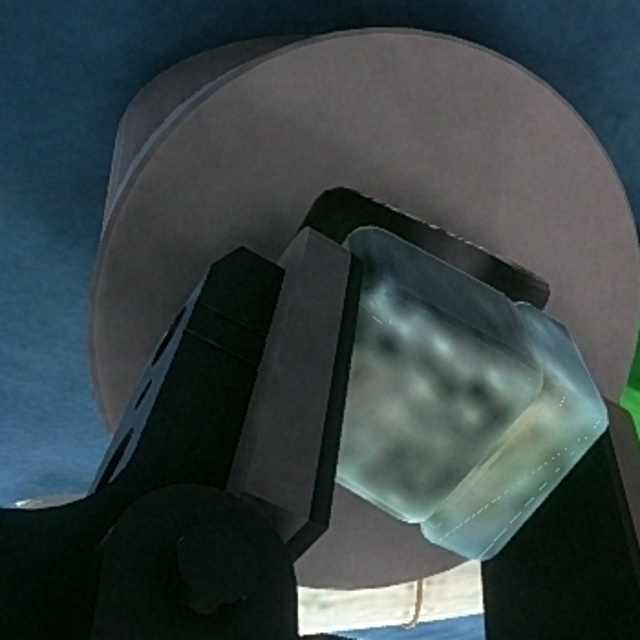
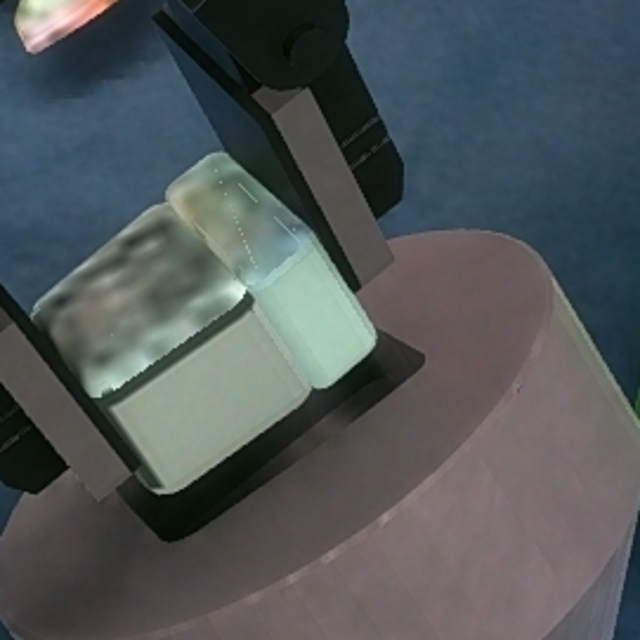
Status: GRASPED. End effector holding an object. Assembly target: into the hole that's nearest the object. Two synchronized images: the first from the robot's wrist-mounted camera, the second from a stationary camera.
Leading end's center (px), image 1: (416, 340)
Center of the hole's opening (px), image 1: (398, 326)
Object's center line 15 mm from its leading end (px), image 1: (431, 405)
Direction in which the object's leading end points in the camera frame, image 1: [-0.12, -0.41, 0.90]
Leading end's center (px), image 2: (234, 380)
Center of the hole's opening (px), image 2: (261, 424)
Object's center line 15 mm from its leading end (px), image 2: (178, 301)
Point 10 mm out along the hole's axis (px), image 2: (219, 360)
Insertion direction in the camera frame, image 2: [0.51, 0.77, 0.38]
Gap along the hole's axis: 6.8 mm
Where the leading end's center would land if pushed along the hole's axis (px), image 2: (263, 423)
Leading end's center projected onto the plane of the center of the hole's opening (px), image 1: (400, 327)
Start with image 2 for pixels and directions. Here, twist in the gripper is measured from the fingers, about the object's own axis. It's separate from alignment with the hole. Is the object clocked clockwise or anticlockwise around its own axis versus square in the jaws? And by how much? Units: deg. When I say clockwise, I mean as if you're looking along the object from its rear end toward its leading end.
1° clockwise
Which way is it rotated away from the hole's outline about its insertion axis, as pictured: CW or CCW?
CW
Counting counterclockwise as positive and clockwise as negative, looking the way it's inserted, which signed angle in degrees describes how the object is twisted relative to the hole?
-3°
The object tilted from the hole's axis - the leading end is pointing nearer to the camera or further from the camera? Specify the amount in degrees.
18° further
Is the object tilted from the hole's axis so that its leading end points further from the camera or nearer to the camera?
Further
